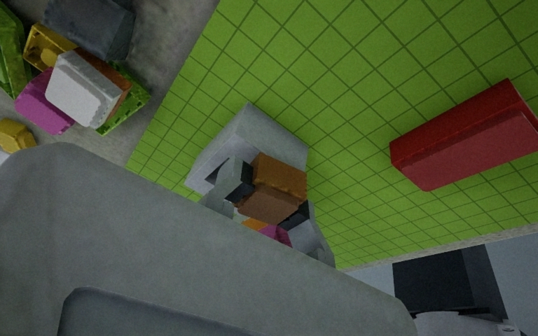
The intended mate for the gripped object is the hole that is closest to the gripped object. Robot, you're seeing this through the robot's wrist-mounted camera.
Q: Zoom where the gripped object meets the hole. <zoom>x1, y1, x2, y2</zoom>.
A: <zoom>200, 60, 450, 310</zoom>
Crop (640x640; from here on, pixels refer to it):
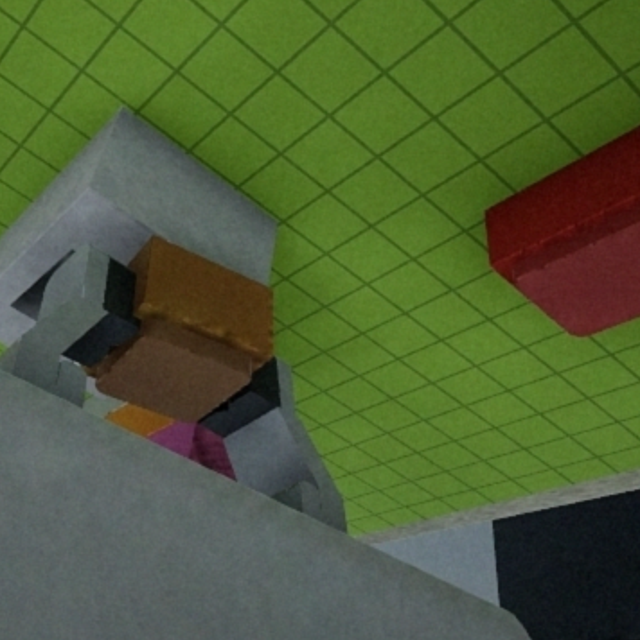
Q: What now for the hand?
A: Swing the gripped object's rear end 7 degrees left, pivoting on its leading end. Turn it 7 degrees clockwise, as seen from its rear end. Shift the gripped object 1.95 cm left and 2.13 cm to the far side. Then slide it straight in.
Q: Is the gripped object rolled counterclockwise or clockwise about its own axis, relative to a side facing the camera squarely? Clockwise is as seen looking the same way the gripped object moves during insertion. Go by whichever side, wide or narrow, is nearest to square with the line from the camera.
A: clockwise
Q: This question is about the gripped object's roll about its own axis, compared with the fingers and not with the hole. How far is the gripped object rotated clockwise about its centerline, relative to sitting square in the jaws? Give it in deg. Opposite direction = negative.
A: -10
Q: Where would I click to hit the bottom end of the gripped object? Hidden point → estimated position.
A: (179, 298)
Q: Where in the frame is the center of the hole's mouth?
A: (93, 312)
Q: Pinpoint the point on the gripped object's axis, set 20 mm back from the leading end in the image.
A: (172, 369)
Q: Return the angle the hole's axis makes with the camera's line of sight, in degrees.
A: 55 degrees
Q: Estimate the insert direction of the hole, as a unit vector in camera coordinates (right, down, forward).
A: [0.20, -0.74, 0.64]
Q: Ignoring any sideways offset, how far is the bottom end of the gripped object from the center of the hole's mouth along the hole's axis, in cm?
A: 0.39 cm
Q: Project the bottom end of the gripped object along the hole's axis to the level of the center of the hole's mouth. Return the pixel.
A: (182, 285)
